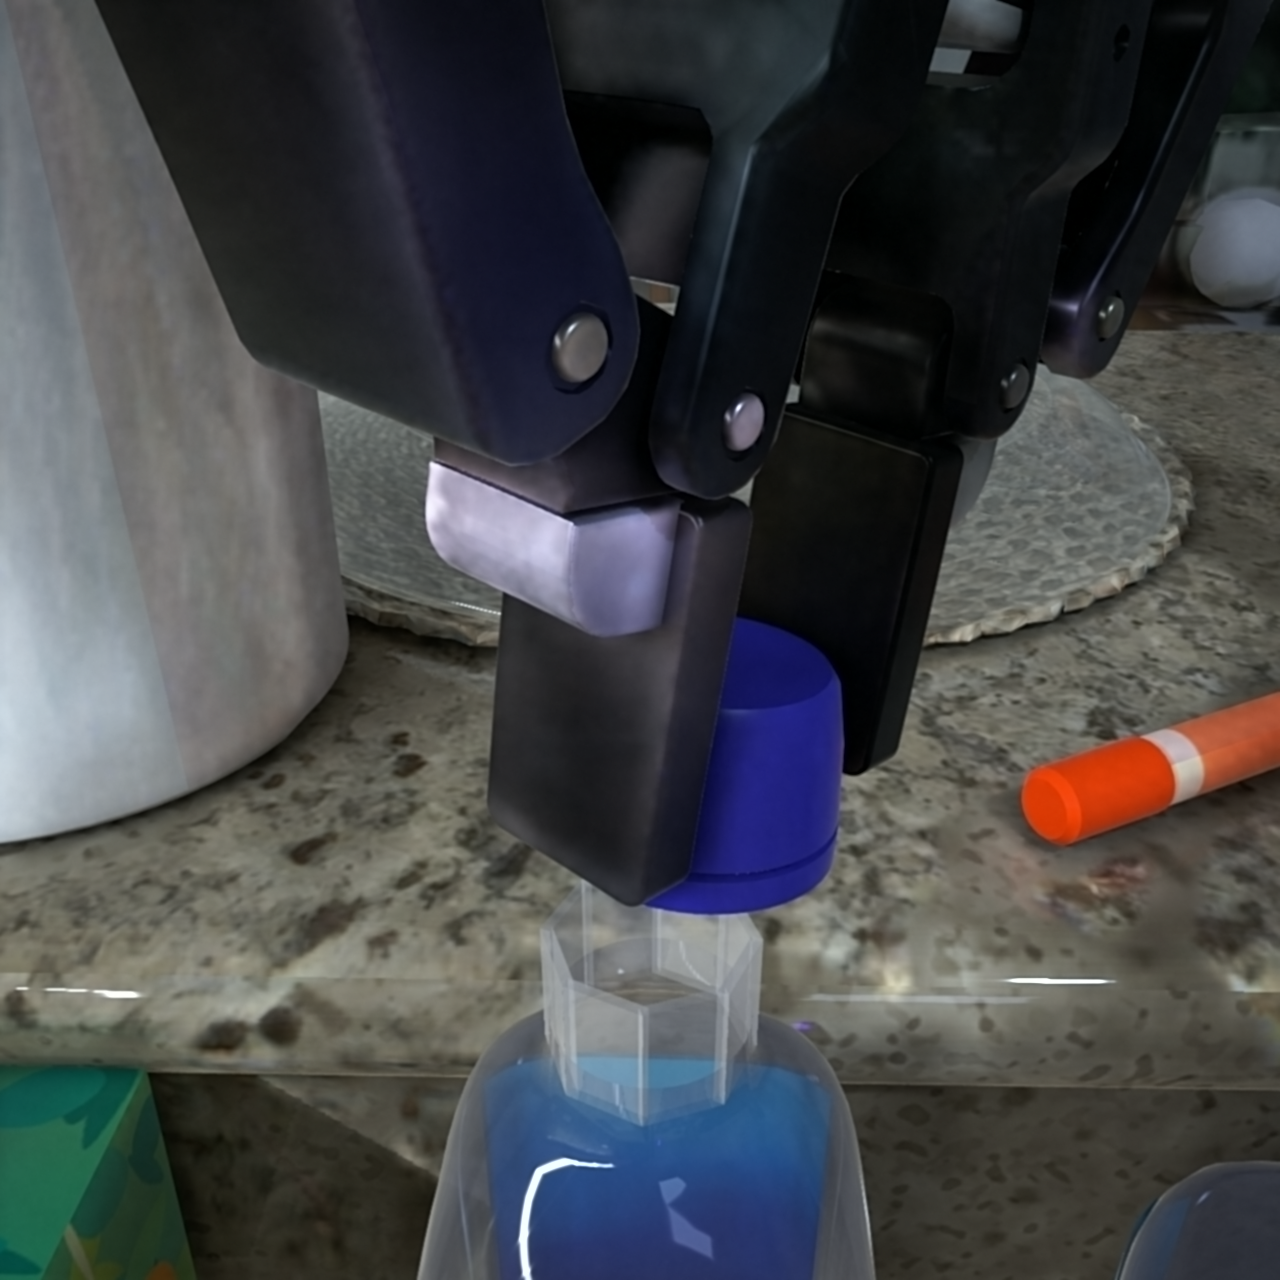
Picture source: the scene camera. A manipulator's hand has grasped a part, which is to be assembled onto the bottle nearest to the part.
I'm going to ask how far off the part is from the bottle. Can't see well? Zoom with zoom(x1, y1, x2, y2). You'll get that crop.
zoom(410, 680, 860, 1130)
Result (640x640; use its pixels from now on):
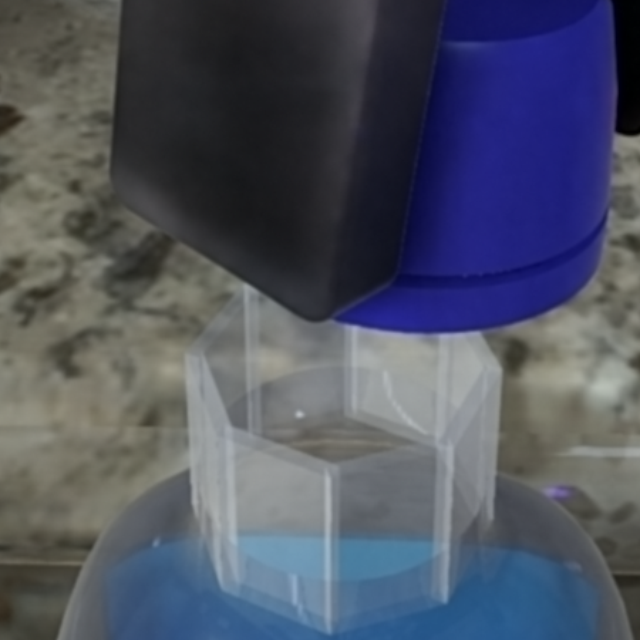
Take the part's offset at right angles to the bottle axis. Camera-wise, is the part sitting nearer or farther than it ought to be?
nearer
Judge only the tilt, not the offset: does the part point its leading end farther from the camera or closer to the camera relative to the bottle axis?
closer
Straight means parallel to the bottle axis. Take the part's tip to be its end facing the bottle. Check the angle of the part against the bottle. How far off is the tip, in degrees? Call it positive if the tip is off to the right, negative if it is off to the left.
-5°
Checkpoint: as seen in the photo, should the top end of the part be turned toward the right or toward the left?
left
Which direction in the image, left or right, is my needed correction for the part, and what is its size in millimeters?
Left, 4 mm
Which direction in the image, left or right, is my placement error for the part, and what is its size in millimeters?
Right, 4 mm
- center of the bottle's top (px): (343, 360)
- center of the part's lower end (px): (396, 223)
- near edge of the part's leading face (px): (399, 345)
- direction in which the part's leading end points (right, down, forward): [-0.09, 0.92, 0.38]
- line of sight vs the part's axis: 59°
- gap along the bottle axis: 17 mm
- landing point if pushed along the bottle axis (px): (391, 388)
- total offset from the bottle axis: 5 mm
